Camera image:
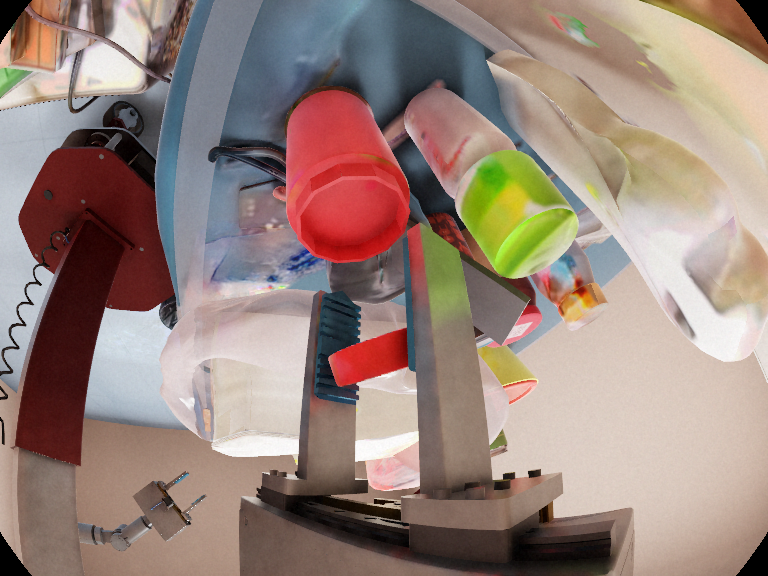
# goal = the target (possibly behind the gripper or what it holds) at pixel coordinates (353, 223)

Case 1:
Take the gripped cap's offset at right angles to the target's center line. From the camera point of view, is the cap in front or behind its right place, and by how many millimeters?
Behind, 31.6 mm
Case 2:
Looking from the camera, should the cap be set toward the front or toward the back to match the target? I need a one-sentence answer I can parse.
It should be set toward the front.
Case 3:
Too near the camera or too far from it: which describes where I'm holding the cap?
Too far from it.
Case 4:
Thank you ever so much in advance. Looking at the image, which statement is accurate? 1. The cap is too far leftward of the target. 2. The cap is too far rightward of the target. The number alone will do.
2
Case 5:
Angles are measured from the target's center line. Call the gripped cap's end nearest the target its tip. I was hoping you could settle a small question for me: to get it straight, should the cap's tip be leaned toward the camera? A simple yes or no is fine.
No
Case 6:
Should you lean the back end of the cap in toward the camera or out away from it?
toward
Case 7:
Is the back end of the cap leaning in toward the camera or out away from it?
away
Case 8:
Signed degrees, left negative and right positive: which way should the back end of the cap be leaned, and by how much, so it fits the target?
-3°
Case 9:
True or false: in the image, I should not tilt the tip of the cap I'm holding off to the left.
True
